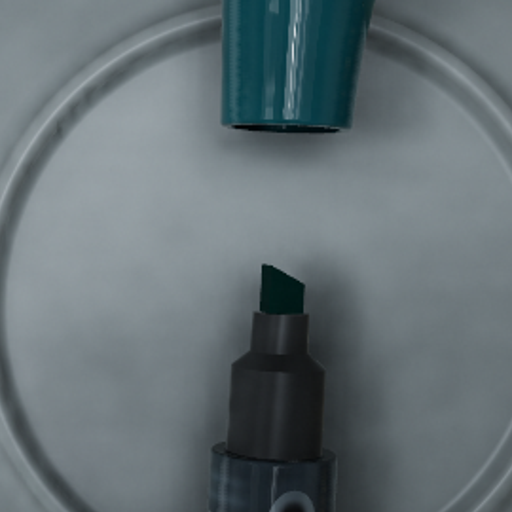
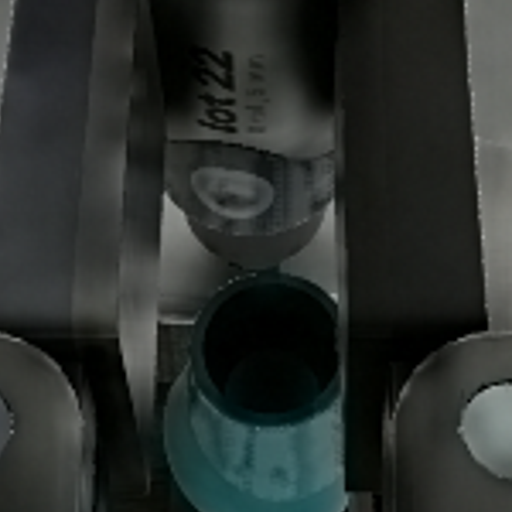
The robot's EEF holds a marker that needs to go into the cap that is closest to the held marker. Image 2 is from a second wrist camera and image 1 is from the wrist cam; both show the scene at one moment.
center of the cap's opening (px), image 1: (285, 128)
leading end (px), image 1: (277, 264)
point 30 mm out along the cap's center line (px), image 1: (270, 366)
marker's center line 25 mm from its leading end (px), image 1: (267, 456)
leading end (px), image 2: (266, 260)
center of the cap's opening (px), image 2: (271, 347)
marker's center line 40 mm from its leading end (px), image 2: (259, 45)
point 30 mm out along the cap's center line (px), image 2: (270, 221)
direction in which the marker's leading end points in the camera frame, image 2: [-0.01, 0.48, 0.88]
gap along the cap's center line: 17.1 mm
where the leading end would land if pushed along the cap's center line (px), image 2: (267, 328)
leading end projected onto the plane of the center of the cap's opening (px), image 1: (286, 129)

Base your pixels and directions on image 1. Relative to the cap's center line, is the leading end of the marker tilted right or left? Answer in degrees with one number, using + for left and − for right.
+1

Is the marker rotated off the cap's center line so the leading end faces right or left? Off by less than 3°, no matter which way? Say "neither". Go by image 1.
neither

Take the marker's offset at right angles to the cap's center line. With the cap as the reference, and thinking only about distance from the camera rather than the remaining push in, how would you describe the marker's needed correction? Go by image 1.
Closer to the camera

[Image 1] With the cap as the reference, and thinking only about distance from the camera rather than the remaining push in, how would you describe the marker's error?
Further from the camera than the target

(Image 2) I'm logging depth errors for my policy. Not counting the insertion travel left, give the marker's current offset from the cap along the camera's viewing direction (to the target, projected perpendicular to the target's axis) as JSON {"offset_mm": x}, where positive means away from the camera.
{"offset_mm": 2.0}

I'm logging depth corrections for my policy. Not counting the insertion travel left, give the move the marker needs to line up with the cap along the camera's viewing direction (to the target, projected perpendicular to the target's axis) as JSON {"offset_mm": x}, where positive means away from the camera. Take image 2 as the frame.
{"offset_mm": -2.0}
